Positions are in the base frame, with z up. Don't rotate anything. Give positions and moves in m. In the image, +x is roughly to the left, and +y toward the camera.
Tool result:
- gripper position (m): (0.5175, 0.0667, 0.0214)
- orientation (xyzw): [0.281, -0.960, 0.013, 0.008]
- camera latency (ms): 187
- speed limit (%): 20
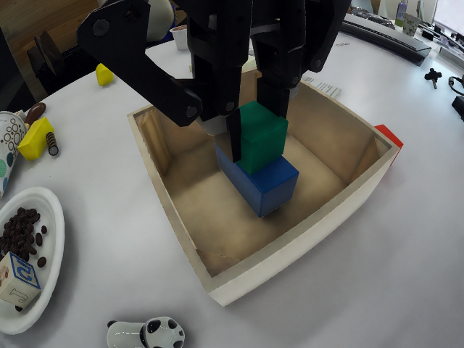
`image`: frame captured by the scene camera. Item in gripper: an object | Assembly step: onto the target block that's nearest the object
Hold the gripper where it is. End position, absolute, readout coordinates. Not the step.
(0.5175, 0.0667, 0.0214)
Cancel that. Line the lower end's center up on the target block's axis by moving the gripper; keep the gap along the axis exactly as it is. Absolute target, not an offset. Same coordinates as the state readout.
(0.5167, 0.0674, 0.0214)
